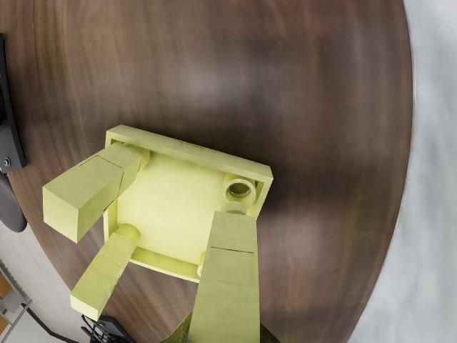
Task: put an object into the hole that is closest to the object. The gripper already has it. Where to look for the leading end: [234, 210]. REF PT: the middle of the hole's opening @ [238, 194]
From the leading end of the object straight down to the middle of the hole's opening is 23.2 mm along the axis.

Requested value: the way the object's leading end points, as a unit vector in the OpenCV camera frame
[0.07, -0.41, 0.91]
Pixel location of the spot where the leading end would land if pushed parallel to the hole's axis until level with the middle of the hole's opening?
[235, 197]
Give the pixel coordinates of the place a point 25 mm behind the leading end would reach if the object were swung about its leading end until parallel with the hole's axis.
[233, 228]
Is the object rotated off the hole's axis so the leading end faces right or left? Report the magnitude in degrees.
1° right
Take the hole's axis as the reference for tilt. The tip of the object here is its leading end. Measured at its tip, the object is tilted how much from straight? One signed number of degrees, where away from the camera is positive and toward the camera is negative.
-2°
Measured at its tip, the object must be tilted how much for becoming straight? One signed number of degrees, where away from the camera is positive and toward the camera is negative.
+2°
